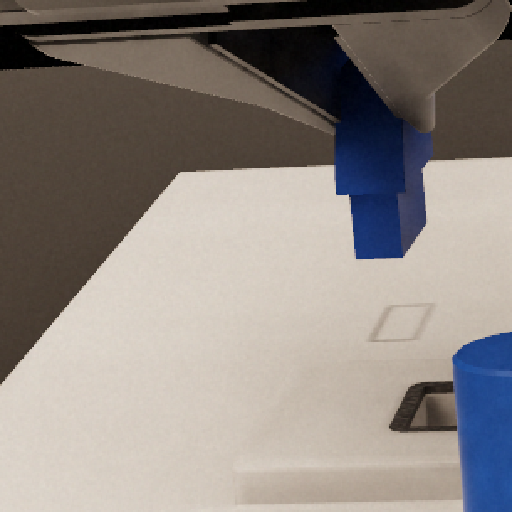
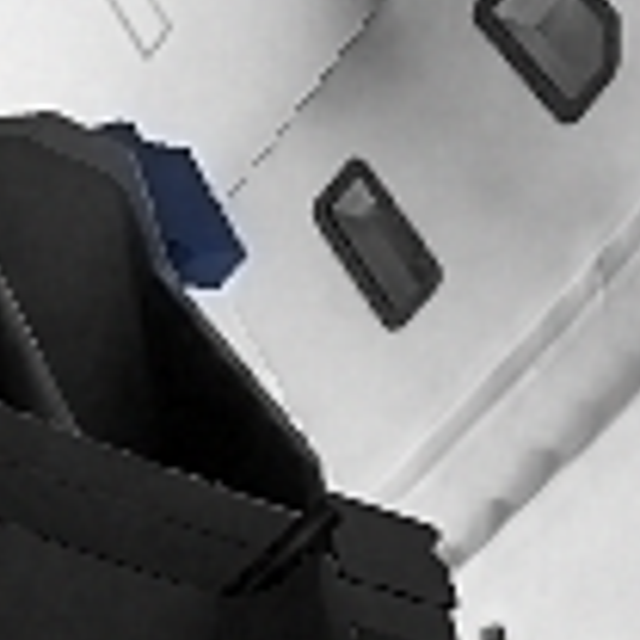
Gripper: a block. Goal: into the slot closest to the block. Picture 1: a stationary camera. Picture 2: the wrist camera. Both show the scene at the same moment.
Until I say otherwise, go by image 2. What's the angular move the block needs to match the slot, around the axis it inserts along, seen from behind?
2.8 degrees counterclockwise
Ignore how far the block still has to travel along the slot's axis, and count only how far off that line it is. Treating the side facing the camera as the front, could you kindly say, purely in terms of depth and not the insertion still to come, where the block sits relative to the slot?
Behind it
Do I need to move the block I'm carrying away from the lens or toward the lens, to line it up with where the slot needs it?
I need to move it toward the lens.
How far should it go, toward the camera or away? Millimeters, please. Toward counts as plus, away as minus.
+9.8 mm
